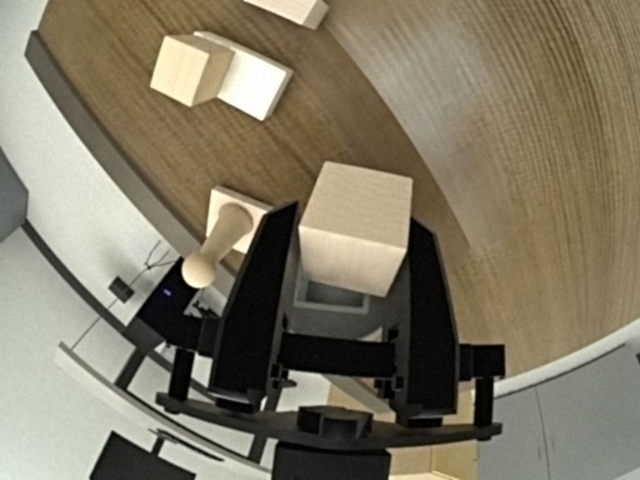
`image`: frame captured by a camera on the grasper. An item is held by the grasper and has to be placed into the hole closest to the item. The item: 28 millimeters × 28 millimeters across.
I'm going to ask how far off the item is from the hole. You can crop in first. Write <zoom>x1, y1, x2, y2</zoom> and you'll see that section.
<zoom>270, 150, 470, 350</zoom>
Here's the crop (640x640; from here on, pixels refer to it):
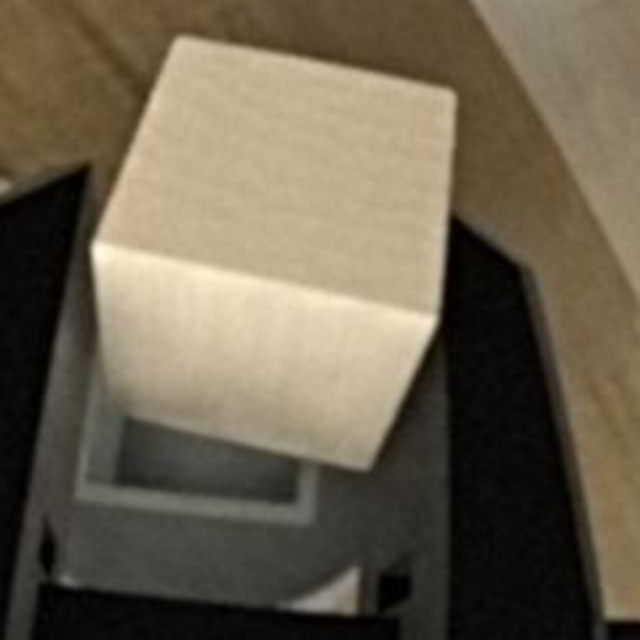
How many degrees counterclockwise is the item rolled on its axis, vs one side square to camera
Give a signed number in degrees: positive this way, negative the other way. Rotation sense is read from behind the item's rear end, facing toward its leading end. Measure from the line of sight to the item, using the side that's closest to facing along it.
-3
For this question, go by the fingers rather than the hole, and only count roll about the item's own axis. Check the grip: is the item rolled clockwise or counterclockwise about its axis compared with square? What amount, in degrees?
clockwise, 9 degrees
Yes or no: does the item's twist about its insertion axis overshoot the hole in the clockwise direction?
Yes
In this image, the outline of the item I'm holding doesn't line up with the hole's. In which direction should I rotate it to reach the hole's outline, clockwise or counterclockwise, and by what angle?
Counterclockwise, 6°.
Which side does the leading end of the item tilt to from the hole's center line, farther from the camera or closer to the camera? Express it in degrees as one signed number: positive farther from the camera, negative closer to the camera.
-8
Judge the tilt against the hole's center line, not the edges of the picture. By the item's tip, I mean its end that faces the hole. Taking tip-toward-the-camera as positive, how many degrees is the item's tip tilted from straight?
8 degrees
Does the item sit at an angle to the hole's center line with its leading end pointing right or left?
left
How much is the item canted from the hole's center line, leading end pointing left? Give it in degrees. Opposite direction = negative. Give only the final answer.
+10
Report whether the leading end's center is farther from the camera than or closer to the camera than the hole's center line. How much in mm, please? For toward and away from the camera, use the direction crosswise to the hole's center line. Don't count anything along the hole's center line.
closer, 5 mm
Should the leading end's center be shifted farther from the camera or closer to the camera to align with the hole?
farther
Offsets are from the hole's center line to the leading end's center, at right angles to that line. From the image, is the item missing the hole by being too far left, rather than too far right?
No
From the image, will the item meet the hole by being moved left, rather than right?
Yes
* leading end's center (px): (263,333)
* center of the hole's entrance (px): (202,393)
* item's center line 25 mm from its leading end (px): (289,180)
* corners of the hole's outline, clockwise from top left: (118,292), (315,306), (296,505), (84,482)
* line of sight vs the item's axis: 33 degrees
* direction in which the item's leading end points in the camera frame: [0.00, 0.58, 0.81]
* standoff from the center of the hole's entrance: 29 mm
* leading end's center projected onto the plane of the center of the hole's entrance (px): (273,414)
